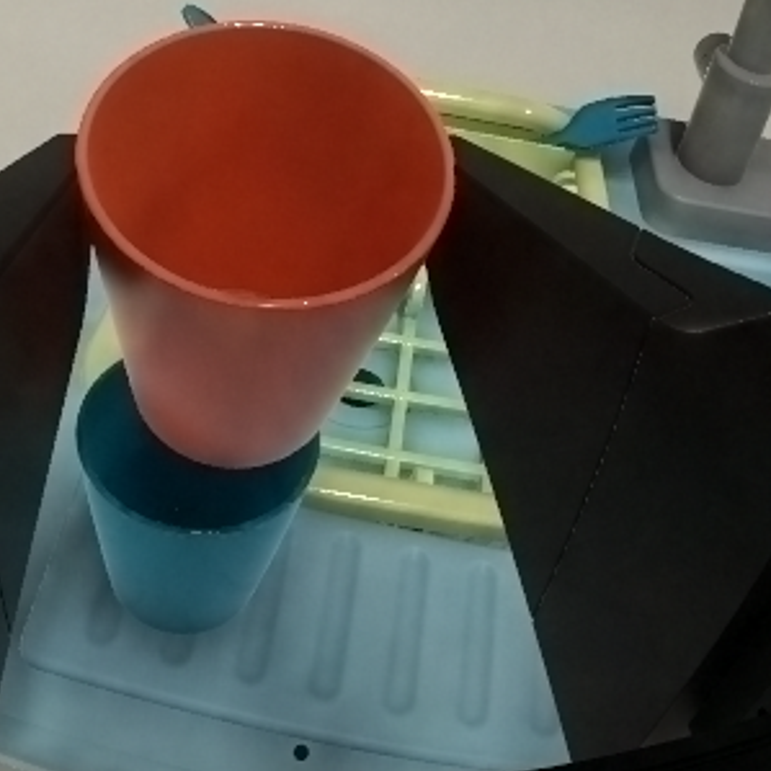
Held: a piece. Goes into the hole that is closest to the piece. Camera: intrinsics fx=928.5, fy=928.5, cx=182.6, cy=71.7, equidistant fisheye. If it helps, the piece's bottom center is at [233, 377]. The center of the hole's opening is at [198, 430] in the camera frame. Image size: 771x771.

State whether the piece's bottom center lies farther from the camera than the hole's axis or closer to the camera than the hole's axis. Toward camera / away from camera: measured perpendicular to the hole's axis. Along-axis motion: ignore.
Closer
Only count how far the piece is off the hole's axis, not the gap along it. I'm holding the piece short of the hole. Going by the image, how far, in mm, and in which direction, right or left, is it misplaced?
4.5 mm, right
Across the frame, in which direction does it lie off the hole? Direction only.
right
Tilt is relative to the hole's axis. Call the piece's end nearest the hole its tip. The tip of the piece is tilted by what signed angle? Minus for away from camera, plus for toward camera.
-11°
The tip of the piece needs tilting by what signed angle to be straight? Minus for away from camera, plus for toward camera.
+11°
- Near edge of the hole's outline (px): [185, 528]
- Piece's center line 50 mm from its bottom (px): [265, 163]
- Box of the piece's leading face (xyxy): [131, 292, 334, 470]
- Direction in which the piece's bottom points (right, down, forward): [-0.03, 0.72, 0.69]
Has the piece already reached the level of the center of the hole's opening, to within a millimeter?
No
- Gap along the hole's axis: 17.6 mm
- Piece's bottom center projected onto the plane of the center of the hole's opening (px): [224, 442]
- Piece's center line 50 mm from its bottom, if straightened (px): [268, 105]
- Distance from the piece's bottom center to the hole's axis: 4.9 mm
